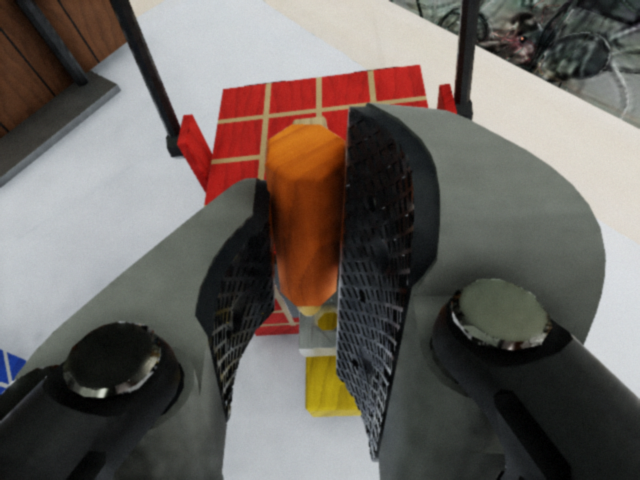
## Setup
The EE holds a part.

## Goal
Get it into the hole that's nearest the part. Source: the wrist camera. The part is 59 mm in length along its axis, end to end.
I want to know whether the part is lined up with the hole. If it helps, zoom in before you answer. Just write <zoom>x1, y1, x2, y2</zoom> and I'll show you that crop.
<zoom>250, 250, 360, 360</zoom>
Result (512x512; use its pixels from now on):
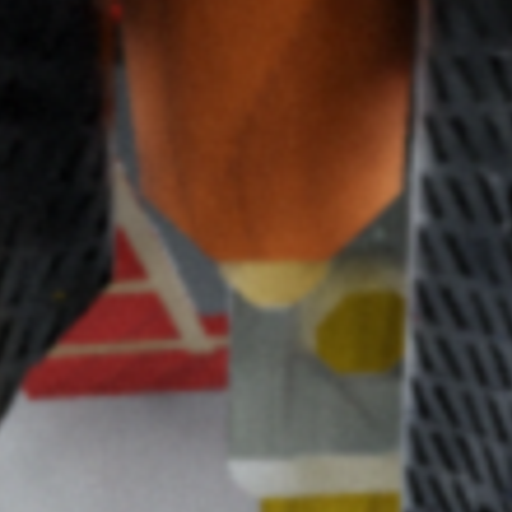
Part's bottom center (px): (274, 284)
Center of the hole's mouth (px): (360, 309)
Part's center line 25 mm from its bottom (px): (269, 53)
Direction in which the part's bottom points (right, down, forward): [-0.01, 0.57, 0.82]
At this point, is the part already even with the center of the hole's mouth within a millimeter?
No
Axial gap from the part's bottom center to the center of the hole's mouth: 6.0 mm
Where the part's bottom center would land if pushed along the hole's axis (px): (290, 323)
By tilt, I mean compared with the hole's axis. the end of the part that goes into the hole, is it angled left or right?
left
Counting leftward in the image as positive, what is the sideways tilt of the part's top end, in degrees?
-10°
